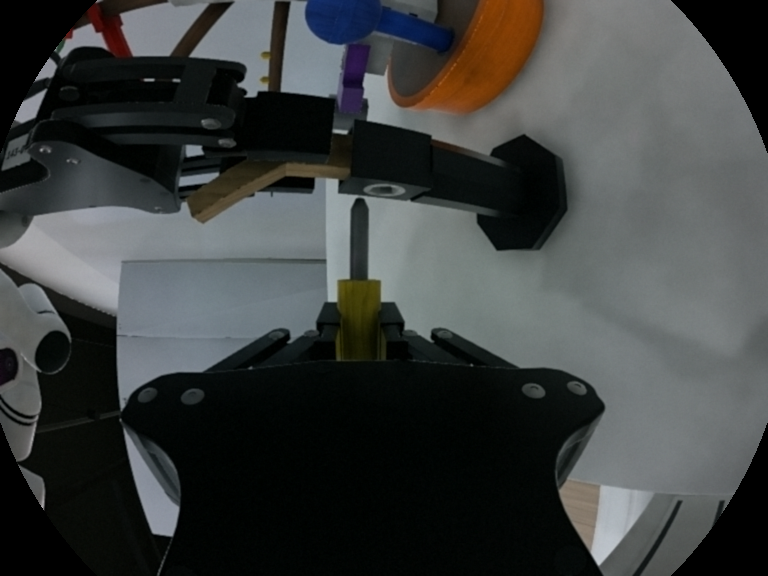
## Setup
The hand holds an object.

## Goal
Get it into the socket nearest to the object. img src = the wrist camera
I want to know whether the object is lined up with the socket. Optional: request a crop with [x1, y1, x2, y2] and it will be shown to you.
[300, 170, 410, 280]
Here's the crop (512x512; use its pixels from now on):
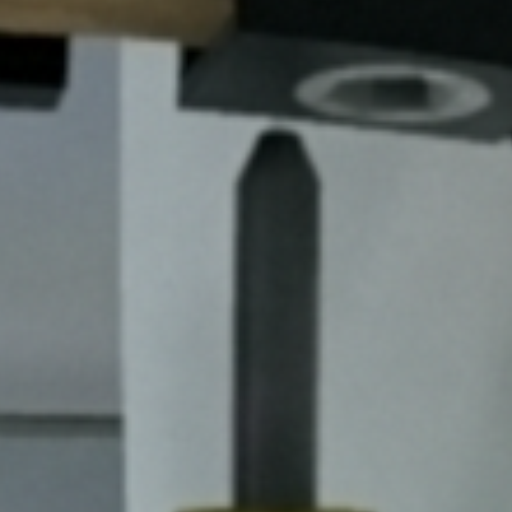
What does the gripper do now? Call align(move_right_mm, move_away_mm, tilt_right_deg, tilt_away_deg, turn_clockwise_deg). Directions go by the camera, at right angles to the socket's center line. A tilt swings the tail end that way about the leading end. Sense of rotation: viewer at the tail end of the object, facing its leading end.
align(8.2, -3.0, -1, -1, 0)
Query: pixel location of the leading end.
(278, 131)
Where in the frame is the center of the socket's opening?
(392, 95)
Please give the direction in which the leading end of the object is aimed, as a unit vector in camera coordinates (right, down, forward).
[0.01, -1.00, -0.08]
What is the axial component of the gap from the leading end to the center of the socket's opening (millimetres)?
2.2
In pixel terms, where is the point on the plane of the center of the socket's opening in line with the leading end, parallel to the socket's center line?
(280, 103)
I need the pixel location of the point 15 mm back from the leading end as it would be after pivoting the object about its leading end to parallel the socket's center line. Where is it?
(271, 330)
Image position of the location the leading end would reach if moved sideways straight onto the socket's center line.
(391, 123)
